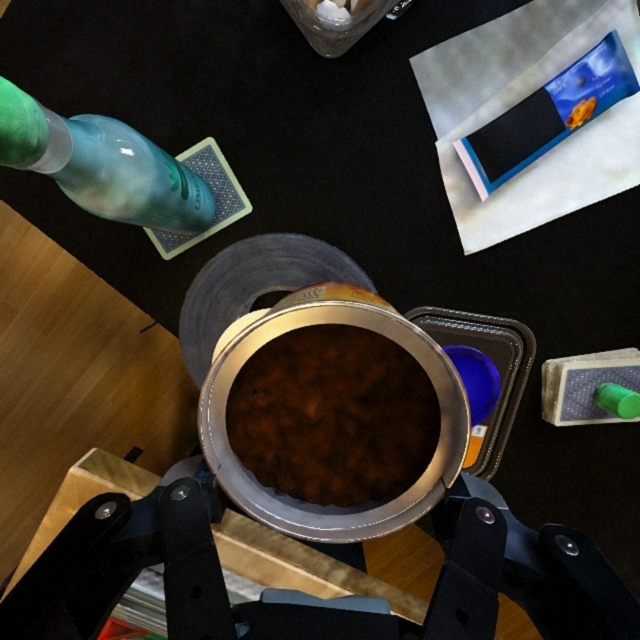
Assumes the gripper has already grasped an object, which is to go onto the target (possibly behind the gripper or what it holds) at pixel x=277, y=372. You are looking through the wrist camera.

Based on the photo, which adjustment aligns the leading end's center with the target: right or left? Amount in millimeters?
left, 29 mm
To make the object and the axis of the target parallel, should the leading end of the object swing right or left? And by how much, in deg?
left, 4 degrees
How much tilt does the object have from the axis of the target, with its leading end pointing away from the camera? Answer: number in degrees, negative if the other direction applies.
-1
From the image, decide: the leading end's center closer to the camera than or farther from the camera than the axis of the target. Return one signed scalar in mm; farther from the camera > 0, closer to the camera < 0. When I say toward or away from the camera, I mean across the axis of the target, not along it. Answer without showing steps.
-10
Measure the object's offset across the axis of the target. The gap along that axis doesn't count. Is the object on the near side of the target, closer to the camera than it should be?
Yes
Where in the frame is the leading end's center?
[332, 362]
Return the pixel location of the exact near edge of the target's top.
[280, 307]
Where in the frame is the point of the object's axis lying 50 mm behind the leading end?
[331, 415]
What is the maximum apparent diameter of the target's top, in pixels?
131 px
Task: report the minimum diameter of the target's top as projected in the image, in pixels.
122 px
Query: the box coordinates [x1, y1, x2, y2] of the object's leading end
[252, 282, 414, 433]
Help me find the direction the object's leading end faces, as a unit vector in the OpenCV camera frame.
[0.05, -0.23, 0.97]
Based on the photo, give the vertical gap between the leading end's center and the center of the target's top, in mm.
7 mm
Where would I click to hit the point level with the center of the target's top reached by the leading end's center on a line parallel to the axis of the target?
[331, 358]
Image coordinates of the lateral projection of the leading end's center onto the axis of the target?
[275, 377]
